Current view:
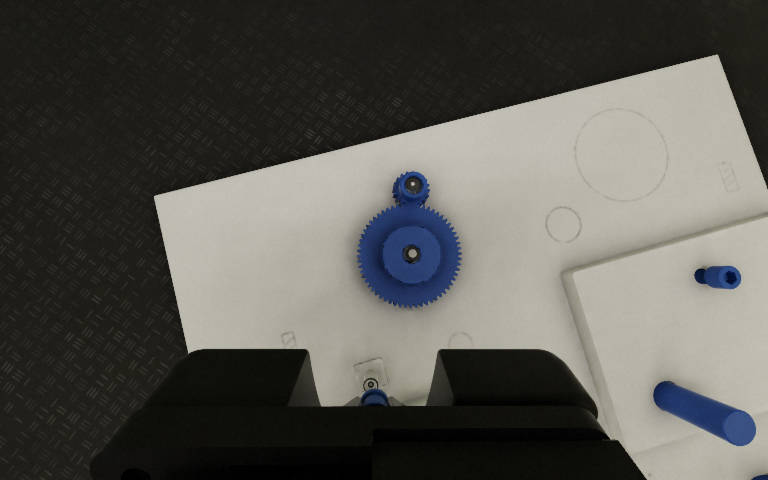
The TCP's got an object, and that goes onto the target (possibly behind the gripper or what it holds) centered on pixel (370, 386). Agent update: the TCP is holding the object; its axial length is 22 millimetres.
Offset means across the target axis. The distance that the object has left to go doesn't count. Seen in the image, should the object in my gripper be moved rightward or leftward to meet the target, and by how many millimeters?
Leftward, 2 mm

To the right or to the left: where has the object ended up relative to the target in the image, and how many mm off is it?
To the right, 2 mm

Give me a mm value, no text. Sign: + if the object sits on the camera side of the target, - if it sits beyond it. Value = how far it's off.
-2

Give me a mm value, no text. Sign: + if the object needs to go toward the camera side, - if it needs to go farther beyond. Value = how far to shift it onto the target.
2
